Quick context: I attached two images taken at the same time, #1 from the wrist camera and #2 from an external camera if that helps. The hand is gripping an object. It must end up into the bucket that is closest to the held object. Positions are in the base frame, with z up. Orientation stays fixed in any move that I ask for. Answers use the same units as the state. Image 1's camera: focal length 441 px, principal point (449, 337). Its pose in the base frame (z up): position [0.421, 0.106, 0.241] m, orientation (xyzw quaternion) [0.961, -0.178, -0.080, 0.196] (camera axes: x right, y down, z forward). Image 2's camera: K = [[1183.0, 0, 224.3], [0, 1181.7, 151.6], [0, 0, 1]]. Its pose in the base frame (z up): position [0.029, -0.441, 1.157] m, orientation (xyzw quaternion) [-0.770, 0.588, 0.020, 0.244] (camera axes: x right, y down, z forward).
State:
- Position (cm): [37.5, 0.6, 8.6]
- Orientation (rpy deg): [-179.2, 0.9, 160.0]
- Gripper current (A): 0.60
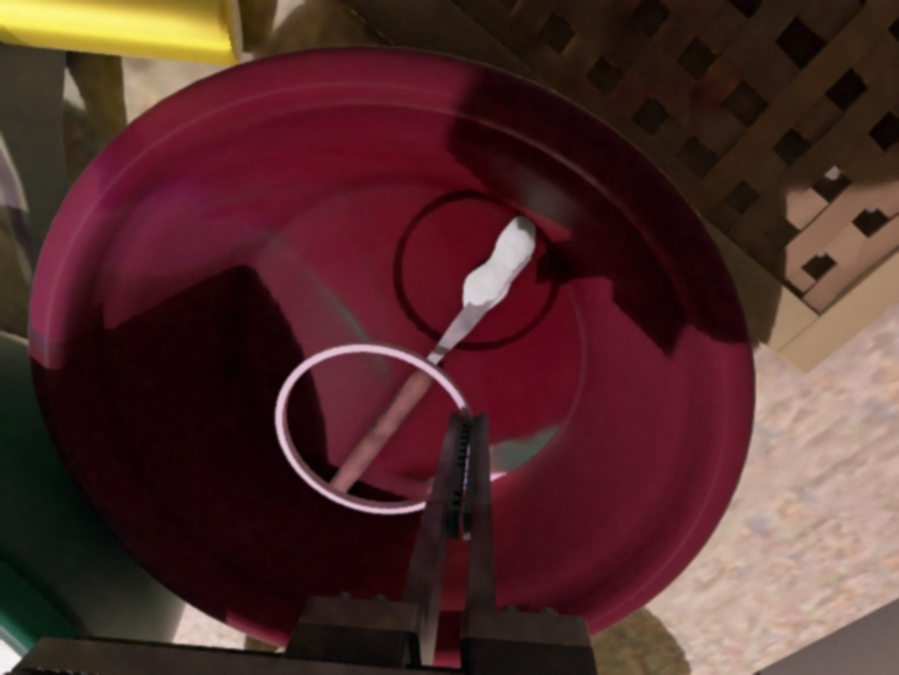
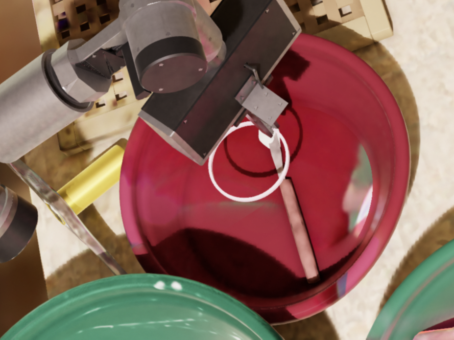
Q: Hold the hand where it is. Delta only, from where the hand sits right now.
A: [0.0, 0.0, 0.0]
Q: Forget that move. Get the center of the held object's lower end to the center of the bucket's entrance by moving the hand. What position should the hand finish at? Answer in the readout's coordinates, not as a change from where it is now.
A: [36.7, -0.6, 8.2]
